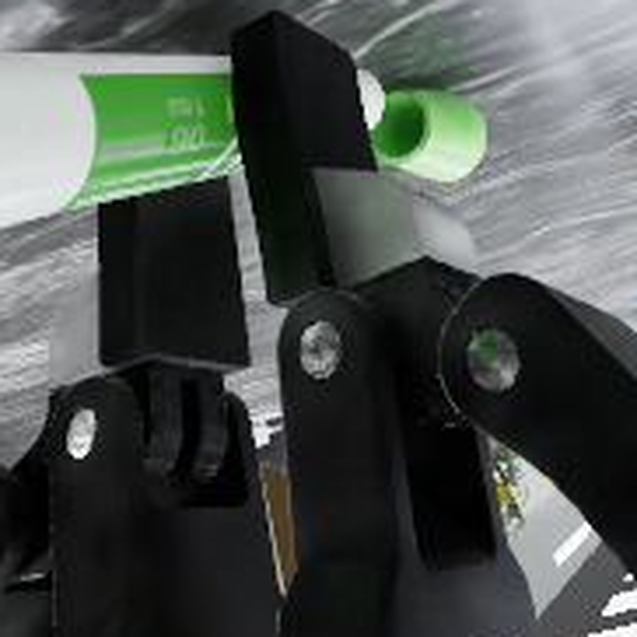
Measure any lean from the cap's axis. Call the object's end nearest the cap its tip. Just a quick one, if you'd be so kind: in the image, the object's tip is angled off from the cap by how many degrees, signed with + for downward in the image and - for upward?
-8°
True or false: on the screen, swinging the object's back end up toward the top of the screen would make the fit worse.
False
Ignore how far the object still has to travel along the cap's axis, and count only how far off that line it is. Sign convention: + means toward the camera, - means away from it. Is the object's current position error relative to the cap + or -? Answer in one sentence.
The error is -.
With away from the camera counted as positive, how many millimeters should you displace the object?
-4 mm
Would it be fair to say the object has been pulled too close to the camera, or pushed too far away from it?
pushed
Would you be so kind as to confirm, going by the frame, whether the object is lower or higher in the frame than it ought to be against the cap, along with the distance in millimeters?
Higher, 3 mm
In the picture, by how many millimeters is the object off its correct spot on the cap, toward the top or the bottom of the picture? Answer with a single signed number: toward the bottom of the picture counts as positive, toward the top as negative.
-3 mm
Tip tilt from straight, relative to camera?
10° away from the camera.
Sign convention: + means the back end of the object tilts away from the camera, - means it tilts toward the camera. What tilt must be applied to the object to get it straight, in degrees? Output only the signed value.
+10
